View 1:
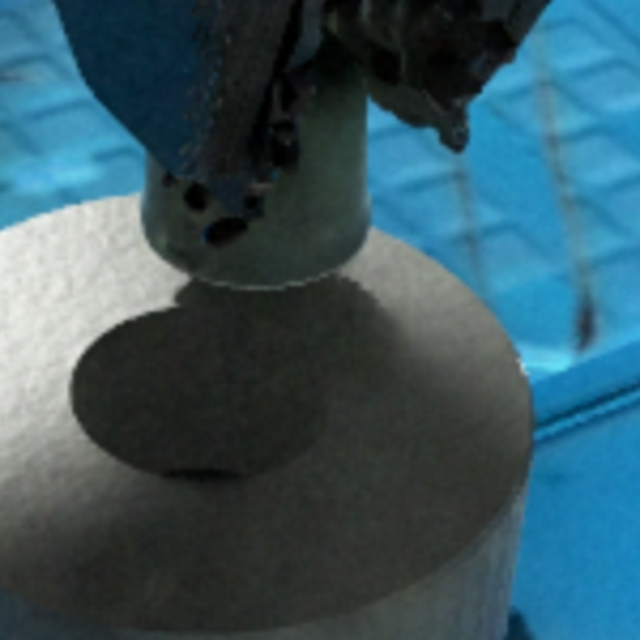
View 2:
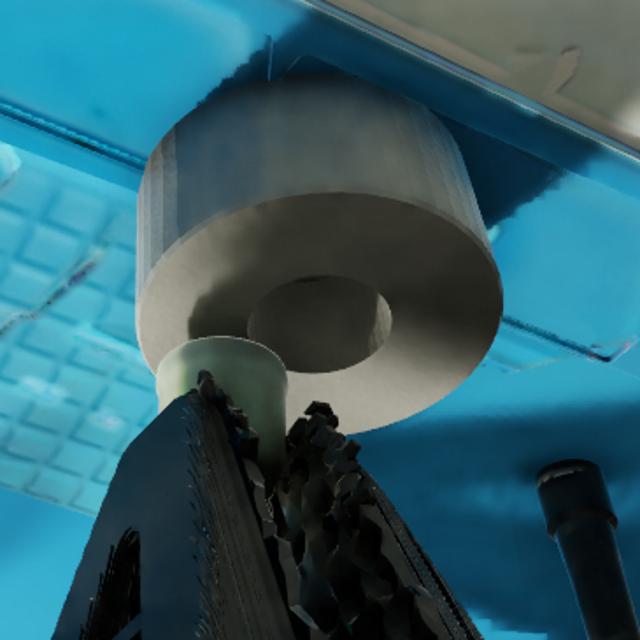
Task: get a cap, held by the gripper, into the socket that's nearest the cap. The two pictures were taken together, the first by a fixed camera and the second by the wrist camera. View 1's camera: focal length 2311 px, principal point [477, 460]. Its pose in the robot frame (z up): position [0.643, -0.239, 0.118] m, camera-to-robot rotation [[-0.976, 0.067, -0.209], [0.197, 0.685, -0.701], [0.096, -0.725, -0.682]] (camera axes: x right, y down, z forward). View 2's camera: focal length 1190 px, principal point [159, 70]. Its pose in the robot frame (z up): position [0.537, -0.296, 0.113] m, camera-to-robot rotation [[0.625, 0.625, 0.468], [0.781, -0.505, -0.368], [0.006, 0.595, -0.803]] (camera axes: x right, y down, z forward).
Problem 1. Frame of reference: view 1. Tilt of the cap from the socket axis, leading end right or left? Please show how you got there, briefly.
Leading end at [256, 222]
10 mm back along its center line: [256, 87]
If it were straight, that would be at [261, 93]
The difference has a component of 4.8 px left
At about 16.27 px/mm, that's 4.8 / 16.27 = 0.3 mm
Its back end leans asin(0.3 / 10) = 2° that way, so its leading end points right
Final answer: right

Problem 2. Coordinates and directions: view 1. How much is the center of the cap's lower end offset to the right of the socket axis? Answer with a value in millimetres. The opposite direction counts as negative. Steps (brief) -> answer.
Leading end at [256, 222], socket at [203, 390]
Gap along the axis ≈ 4.6 mm
Pushed straight in, it lands at [254, 277]
Its miss has a component of 47.0 px right
Scale that way ≈ 15.68 px/mm
Offset = 47.0 / 15.68 = 3.0 mm
Final answer: 3.0

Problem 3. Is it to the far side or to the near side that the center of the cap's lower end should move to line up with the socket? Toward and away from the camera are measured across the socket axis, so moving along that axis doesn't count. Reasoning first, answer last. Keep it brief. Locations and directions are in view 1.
View 1: leading end at [256, 222], socket at [203, 390]
View 2: leading end at [221, 377], socket at [319, 326]
Let g be the gap along the axis, d the offset away from view 1's camera, and s the offset to the right in view 1
s ≈ 3.0 mm
In view 1 it looks 10.9 mm out along the axis: 0.75 g + 0.67 d - 0.01 s = 10.9
In view 2 it looks -11.6 mm across the axis (right is positive): -0.94 d - 0.35 s = -11.6
Solving: g = 4.5 mm, d = 11.2 mm
Final answer: near side
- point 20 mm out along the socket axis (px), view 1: [209, 125]
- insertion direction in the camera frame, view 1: [-0.10, 0.73, 0.68]
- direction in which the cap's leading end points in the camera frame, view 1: [-0.06, 0.77, 0.64]
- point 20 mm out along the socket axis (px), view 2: [341, 479]
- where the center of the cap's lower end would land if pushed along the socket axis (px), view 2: [219, 345]
